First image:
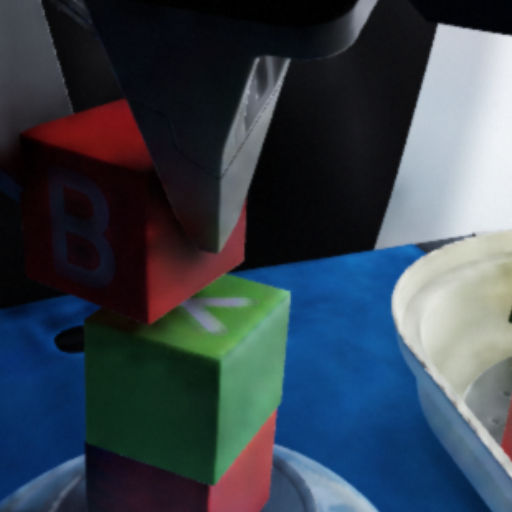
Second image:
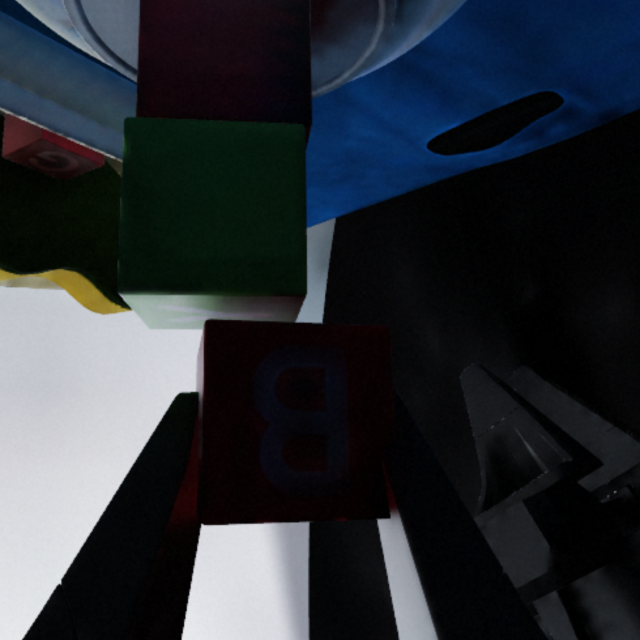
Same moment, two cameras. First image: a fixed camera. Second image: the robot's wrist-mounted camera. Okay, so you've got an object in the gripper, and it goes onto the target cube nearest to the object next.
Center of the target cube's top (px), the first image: [194, 303]
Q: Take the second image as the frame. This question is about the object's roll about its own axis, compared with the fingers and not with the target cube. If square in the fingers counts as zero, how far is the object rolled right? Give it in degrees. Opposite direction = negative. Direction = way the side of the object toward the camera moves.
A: 12.3
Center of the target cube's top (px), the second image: [217, 315]
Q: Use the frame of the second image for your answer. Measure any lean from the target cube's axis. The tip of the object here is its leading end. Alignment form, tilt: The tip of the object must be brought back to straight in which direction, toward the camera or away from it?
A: The tip must be brought back 2.4° toward the camera.
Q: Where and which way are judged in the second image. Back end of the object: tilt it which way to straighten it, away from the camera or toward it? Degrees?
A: Away from the camera, 2.4°
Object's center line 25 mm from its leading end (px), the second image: [285, 486]
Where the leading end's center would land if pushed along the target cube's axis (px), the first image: [140, 290]
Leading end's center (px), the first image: [140, 269]
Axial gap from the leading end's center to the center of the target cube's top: 4.7 mm
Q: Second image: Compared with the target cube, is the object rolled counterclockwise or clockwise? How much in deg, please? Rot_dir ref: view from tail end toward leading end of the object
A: Clockwise, 7.0°
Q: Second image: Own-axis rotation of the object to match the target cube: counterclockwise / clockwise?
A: Counterclockwise
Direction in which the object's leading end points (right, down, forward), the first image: [-0.13, 0.90, 0.41]
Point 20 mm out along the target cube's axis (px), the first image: [197, 212]
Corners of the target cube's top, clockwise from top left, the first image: [81, 318], [170, 257], [292, 290], [222, 360]
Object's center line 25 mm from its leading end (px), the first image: [138, 153]
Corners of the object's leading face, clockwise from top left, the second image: [204, 317], [392, 324], [342, 358], [196, 354]
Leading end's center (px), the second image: [284, 340]
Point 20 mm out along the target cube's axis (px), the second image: [216, 429]
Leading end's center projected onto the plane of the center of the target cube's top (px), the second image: [284, 314]
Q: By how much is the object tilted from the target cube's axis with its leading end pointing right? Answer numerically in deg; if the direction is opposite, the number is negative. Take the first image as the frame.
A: 1.2
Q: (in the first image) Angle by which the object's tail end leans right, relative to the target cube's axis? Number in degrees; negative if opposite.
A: -1.2
